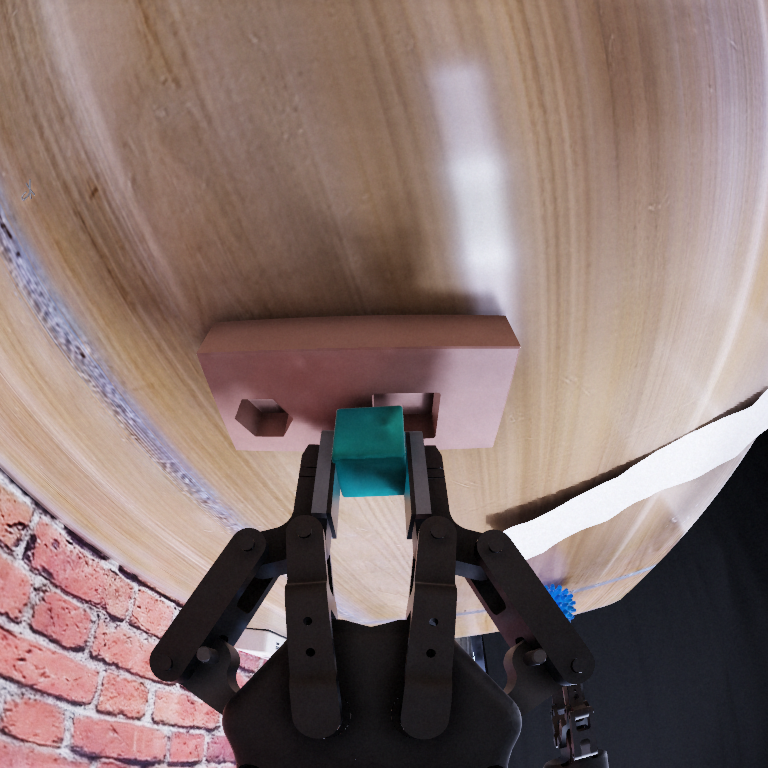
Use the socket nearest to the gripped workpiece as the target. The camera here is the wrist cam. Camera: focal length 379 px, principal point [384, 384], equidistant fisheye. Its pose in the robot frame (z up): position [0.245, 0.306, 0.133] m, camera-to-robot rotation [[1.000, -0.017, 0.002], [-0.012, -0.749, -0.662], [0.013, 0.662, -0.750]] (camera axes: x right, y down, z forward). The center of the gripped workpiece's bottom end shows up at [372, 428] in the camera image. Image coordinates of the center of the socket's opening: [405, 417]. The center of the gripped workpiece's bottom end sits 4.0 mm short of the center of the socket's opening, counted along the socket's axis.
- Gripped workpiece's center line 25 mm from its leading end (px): [371, 477]
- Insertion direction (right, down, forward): [-0.01, -0.66, 0.75]
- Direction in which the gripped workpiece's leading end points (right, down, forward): [-0.01, -0.66, 0.75]
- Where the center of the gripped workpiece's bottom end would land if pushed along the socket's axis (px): [372, 421]

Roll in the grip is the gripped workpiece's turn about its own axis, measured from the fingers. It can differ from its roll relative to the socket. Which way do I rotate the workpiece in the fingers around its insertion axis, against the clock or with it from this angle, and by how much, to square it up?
With the clock, 5°

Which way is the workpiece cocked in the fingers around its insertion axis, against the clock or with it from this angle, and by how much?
Against the clock, 5°

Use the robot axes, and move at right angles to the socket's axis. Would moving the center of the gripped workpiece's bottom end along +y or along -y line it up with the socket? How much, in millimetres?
+y, 2 mm

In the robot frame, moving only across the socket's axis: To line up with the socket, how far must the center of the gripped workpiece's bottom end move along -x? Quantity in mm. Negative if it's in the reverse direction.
-14

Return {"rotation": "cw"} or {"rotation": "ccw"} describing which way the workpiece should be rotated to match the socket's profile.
{"rotation": "cw"}

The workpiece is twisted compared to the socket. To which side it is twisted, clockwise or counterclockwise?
Counterclockwise

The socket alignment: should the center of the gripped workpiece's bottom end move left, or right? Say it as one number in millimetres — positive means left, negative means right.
-14

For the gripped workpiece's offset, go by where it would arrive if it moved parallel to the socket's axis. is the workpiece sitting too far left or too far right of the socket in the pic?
too far left

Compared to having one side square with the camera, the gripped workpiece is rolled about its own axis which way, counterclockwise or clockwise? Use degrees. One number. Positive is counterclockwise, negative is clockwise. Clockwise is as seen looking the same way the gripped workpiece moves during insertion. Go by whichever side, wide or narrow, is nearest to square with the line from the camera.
6

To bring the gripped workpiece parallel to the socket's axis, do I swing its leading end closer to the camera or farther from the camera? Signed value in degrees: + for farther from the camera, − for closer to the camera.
0

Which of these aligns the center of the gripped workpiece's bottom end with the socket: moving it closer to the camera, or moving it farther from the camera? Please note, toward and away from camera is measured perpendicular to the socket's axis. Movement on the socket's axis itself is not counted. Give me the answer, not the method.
Closer

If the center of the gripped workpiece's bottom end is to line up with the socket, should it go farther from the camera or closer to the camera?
Closer

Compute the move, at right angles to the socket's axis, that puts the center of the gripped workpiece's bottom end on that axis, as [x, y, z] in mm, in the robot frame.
[14.2, 1.9, 0.0]

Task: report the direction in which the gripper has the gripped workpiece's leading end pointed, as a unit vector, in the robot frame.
[0.00, 0.00, -1.00]

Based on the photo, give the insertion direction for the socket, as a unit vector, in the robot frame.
[0.00, 0.00, -1.00]
